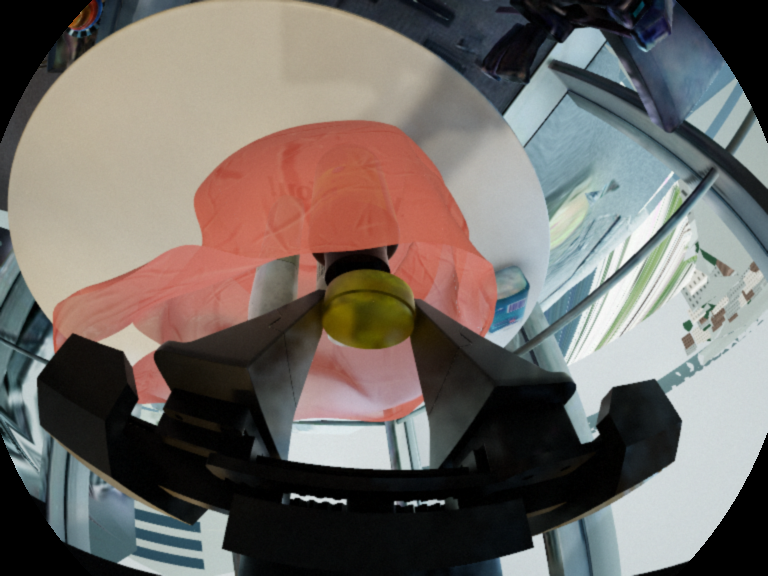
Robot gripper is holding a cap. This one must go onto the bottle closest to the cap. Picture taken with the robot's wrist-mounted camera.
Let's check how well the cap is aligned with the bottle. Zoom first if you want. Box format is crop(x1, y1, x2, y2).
crop(300, 200, 460, 360)
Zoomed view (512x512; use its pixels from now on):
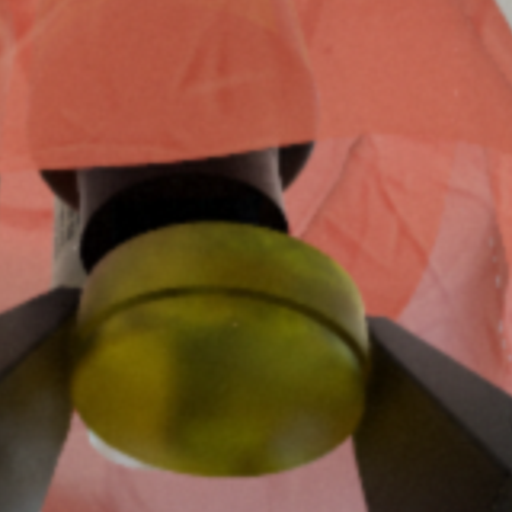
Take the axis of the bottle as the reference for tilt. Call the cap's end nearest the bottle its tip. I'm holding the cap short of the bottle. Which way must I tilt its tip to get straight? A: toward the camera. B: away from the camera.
A
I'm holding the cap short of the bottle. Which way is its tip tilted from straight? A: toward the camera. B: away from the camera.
B
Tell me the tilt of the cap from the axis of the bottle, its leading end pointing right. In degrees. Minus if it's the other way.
9.2
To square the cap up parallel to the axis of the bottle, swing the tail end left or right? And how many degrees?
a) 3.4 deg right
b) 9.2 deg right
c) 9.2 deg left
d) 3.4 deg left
b
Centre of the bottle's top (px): [185, 249]
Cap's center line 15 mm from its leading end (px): [215, 412]
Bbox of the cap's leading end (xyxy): [80, 222, 364, 398]
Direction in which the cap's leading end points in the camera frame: [0.02, -0.76, 0.65]
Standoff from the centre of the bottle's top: 13.3 mm
